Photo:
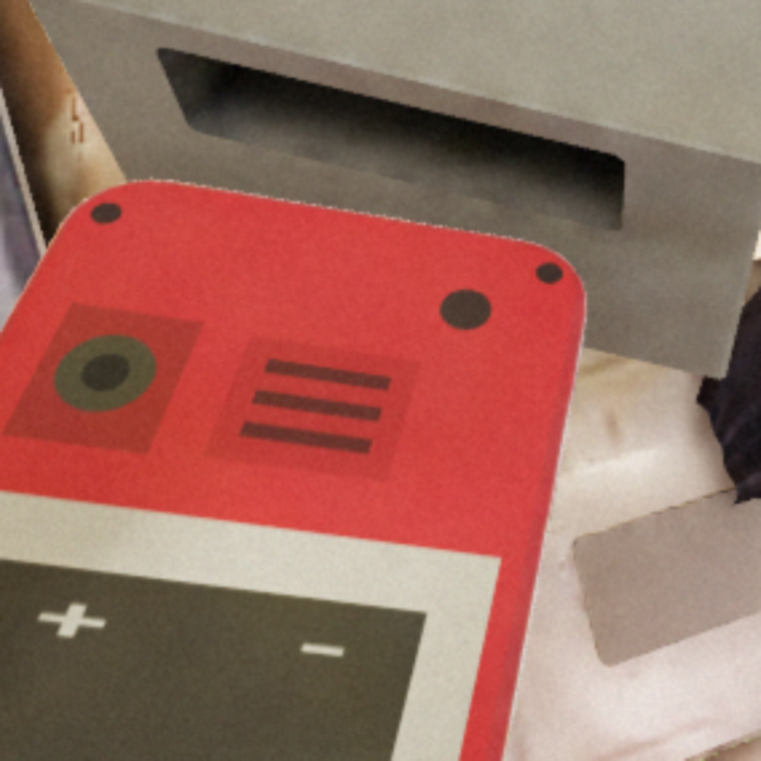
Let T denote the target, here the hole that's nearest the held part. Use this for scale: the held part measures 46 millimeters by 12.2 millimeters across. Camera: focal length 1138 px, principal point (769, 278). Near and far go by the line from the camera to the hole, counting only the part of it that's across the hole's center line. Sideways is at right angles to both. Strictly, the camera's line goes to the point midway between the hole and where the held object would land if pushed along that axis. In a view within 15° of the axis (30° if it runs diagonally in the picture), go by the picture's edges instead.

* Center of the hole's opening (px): (398, 143)
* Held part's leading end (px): (356, 245)
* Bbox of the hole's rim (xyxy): [152, 44, 625, 233]
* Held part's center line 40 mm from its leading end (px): (211, 654)
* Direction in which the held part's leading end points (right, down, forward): [0.05, -0.79, 0.61]
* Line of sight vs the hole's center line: 56 degrees
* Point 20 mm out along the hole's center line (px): (319, 306)
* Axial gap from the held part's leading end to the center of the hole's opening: 11.7 mm
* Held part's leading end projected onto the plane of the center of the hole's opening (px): (400, 154)
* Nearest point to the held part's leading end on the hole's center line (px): (354, 235)

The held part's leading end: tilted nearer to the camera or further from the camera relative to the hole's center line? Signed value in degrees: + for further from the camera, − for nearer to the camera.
7

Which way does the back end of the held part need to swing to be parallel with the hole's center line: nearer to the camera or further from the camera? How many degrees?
Further, 7 degrees

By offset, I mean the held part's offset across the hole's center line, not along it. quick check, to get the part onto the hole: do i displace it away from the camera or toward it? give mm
toward the camera, 1.6 mm

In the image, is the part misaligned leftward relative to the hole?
No

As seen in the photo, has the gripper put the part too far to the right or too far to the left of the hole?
It has put it too far to the right.

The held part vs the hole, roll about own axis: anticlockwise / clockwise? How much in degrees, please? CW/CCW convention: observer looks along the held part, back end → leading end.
Clockwise, 3 degrees

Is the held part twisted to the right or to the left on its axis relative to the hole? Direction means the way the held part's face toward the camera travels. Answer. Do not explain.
Right
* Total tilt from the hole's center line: 8 degrees
